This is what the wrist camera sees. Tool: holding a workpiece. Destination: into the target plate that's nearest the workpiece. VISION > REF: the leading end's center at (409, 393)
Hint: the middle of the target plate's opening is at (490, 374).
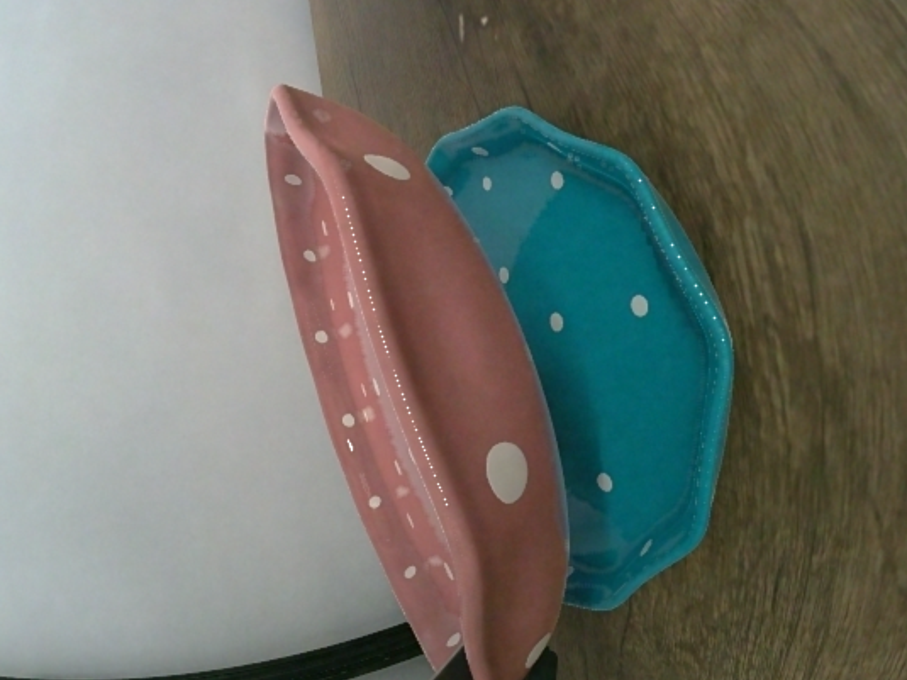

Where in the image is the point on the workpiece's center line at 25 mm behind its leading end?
(337, 417)
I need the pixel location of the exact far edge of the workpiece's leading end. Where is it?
(369, 399)
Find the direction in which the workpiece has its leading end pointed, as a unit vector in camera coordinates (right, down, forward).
[0.93, -0.26, 0.27]
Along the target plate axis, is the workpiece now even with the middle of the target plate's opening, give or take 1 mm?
no
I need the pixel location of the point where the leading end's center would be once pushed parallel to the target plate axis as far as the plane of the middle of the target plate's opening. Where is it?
(504, 371)
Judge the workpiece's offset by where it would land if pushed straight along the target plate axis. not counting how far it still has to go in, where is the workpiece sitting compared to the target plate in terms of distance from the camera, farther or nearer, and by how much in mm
nearer, 10 mm
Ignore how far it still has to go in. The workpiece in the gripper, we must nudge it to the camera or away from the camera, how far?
Away from the camera, 10 mm.
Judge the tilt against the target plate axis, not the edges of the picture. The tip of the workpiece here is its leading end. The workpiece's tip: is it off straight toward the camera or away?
Toward, by 9°.
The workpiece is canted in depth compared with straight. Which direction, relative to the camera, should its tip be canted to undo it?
Away from the camera
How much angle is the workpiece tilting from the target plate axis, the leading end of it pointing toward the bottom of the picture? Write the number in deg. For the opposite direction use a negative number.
-6
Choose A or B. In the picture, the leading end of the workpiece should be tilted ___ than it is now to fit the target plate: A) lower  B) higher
A
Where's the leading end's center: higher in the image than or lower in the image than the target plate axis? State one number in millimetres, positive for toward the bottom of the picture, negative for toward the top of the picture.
0
